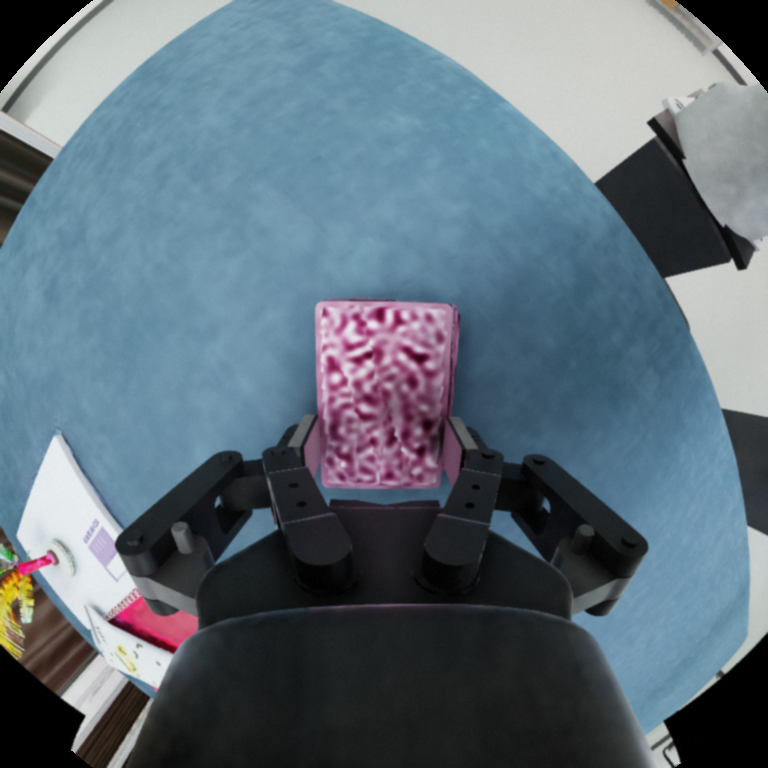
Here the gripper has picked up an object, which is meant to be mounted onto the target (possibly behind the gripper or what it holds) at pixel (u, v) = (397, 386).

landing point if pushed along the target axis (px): (384, 394)
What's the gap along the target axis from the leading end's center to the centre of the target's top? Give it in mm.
Can't tell exactly from nearly end-on: roughly 7 to 25 mm. A look from the side would help.
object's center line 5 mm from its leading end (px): (384, 401)
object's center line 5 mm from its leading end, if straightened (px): (384, 399)
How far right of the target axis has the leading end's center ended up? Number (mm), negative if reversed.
-6.8
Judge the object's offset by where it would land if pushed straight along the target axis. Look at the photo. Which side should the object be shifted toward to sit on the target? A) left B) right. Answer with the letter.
B
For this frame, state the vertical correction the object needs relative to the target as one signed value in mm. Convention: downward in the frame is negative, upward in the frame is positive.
+3.8 mm
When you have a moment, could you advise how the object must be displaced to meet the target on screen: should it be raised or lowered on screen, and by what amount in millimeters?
Raised, 3.8 mm
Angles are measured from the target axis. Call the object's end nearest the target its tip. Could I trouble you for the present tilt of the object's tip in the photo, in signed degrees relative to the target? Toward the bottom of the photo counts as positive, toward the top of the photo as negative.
-9°
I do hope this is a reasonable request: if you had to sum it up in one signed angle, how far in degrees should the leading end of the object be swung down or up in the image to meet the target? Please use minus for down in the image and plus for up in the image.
-9°
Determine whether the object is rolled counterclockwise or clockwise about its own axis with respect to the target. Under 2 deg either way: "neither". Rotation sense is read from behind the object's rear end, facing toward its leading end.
neither
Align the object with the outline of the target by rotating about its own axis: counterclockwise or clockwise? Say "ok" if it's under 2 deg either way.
ok
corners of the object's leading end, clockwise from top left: (322, 298), (455, 304), (437, 482), (323, 479)
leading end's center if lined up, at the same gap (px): (399, 390)
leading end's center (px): (384, 398)
